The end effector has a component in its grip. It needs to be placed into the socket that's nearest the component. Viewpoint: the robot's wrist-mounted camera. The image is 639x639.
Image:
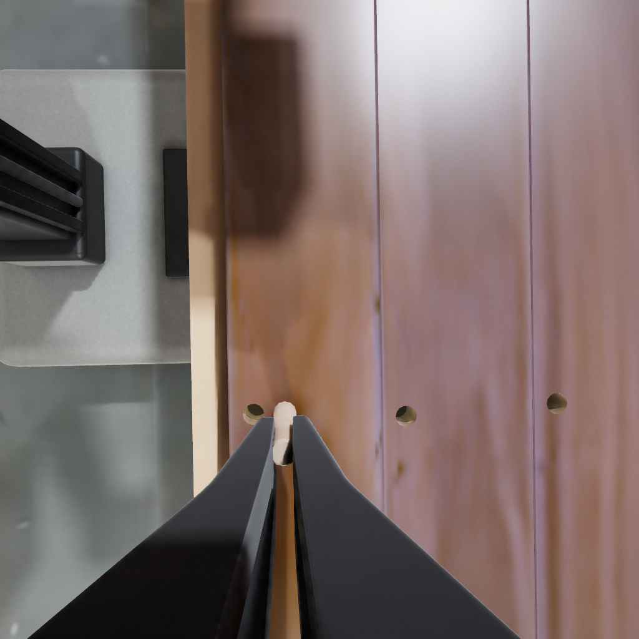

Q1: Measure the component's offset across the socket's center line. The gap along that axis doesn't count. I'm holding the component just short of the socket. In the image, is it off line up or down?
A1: up
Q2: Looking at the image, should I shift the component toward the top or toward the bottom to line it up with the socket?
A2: Shift it toward the bottom of the image.
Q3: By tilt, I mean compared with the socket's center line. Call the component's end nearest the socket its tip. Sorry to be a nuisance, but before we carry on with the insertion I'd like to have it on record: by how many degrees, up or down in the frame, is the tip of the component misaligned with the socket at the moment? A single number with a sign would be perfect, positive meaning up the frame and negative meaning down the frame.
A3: +5°
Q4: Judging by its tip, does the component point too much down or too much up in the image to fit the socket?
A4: up
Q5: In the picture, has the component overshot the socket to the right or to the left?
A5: It has overshot to the right.
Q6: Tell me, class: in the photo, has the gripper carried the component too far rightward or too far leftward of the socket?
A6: It has carried it too far rightward.
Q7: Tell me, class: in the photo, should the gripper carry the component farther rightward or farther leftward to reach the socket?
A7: It should carry it farther leftward.
